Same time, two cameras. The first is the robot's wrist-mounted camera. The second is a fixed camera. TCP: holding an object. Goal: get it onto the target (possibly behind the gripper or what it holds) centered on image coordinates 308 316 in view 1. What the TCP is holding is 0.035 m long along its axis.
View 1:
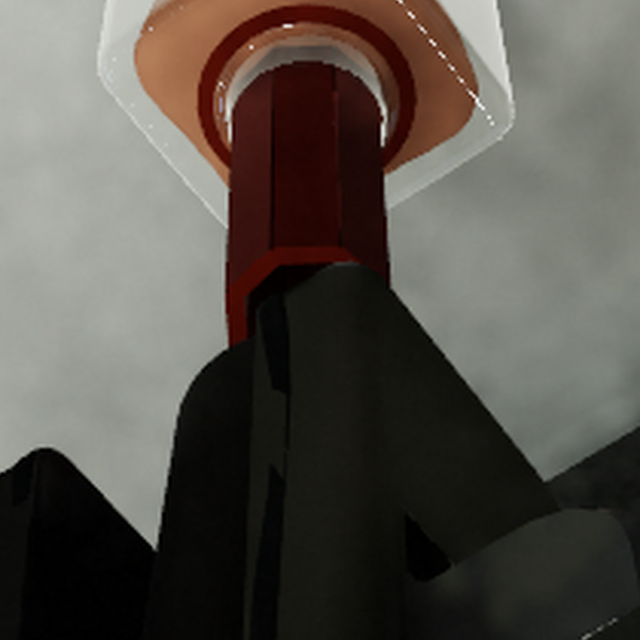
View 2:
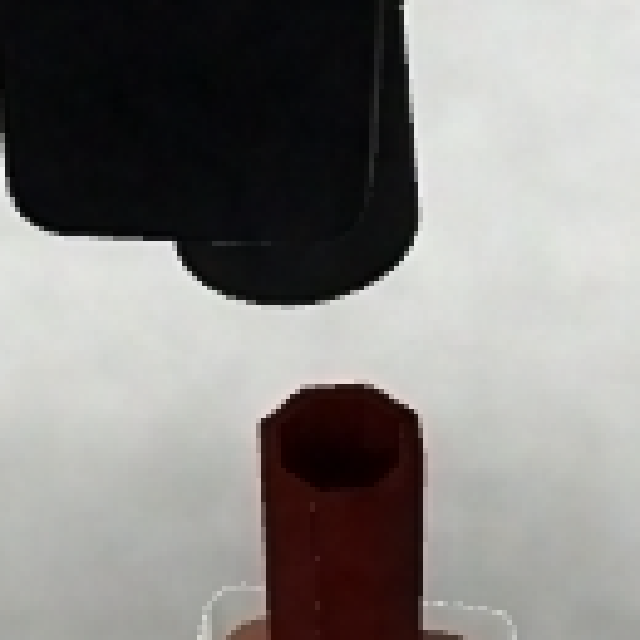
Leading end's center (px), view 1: (306, 438)
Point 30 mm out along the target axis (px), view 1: (312, 590)
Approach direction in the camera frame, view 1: [0.05, -0.53, 0.85]
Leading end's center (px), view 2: (297, 225)
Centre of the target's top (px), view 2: (341, 442)
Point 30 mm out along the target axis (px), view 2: (337, 124)
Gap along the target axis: 1.93 cm
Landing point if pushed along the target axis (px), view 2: (302, 420)
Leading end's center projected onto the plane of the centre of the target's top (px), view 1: (304, 275)
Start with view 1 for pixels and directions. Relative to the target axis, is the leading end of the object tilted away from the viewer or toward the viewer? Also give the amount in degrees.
Away, 4°
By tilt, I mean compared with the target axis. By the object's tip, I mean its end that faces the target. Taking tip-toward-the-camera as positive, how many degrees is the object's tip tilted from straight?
-4 degrees
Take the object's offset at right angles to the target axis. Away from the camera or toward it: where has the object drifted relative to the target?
Toward it
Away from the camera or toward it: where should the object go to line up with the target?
Away from it
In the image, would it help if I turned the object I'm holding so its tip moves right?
No
